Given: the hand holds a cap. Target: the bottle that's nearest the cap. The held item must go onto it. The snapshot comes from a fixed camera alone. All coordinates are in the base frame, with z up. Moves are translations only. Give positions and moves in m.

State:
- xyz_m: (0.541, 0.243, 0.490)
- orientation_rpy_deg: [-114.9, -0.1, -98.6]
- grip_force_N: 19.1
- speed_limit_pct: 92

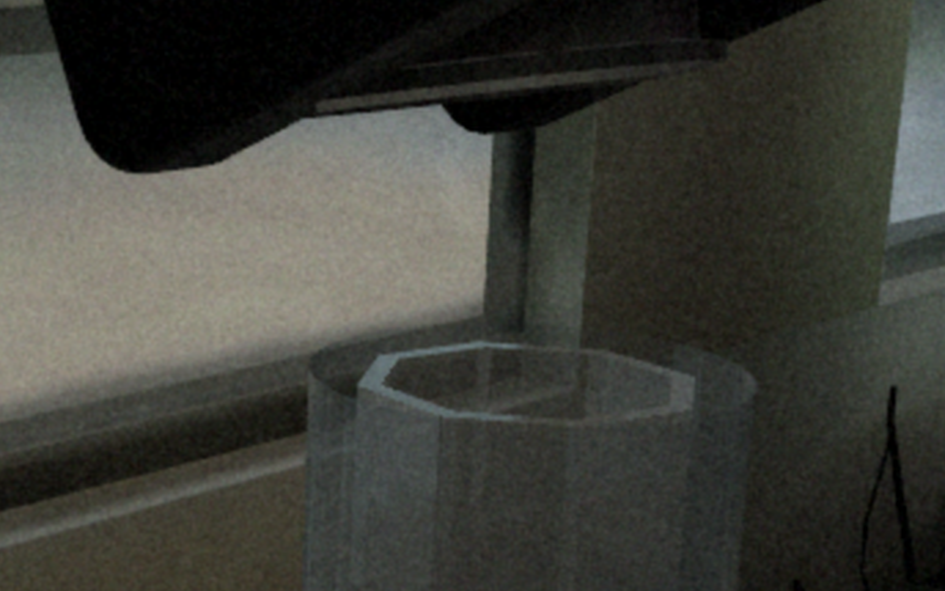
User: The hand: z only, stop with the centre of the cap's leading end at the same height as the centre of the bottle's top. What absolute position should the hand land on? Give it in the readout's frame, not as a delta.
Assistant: (0.541, 0.243, 0.472)
